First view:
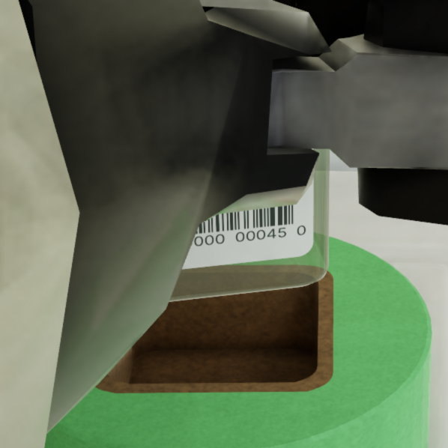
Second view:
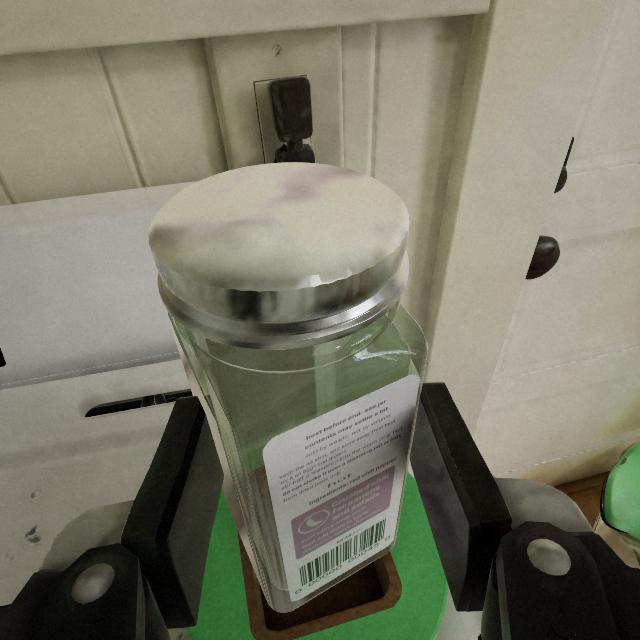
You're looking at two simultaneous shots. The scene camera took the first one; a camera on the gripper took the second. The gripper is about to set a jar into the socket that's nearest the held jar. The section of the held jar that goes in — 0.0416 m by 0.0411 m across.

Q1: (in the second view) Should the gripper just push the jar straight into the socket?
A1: No. Turn the jar 14° clockwise, as seen from its upper end. Then guide it straight in.

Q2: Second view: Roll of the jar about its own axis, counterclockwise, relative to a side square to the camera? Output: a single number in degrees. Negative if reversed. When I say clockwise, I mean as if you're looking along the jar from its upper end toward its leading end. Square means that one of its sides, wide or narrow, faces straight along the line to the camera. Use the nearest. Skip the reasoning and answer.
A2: 22
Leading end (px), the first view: (211, 250)
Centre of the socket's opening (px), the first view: (217, 324)
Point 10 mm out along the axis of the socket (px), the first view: (215, 283)
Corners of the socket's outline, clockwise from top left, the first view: (128, 273), (319, 271), (317, 382), (103, 383)
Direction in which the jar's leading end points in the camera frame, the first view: [-0.02, 0.87, 0.50]
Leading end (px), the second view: (309, 521)
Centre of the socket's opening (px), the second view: (313, 545)
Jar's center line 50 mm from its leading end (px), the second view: (299, 422)
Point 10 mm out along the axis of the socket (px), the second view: (311, 532)
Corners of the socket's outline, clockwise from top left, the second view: (242, 503), (352, 474), (395, 594), (262, 636)
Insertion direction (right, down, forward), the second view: [0.04, 0.74, 0.67]
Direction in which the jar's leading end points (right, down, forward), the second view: [0.03, 0.76, 0.65]
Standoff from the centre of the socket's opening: 18 mm
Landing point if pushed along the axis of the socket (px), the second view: (312, 545)
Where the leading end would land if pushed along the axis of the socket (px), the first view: (215, 324)
